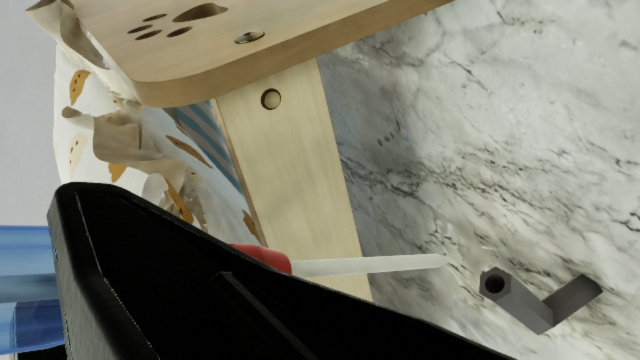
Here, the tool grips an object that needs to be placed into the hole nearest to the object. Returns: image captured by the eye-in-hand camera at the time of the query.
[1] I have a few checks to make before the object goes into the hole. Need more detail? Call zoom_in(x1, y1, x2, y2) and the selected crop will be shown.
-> zoom_in(400, 170, 560, 330)
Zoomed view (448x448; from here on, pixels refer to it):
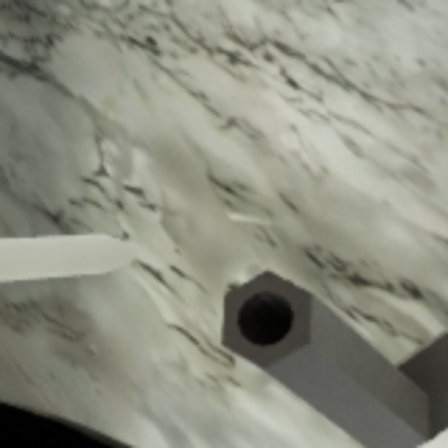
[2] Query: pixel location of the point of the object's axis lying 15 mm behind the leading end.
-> (72, 255)
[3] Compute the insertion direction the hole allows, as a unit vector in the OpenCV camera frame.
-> [0.61, 0.45, 0.65]
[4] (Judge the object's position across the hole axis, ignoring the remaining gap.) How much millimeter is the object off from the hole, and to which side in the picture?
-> 3.4 mm to the left
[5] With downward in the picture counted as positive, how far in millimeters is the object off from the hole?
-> +1.7 mm
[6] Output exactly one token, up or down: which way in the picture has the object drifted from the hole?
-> down
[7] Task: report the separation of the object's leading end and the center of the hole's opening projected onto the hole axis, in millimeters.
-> 34.1
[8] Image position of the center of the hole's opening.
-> (265, 318)
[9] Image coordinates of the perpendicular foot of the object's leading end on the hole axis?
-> (158, 232)
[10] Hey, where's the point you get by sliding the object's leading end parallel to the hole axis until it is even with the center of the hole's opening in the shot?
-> (245, 335)
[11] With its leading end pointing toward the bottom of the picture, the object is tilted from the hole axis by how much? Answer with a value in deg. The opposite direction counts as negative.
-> -21
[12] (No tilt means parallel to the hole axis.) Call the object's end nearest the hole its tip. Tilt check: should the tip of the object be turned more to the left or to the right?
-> left
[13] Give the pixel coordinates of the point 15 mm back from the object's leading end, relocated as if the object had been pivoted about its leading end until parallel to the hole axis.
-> (81, 207)
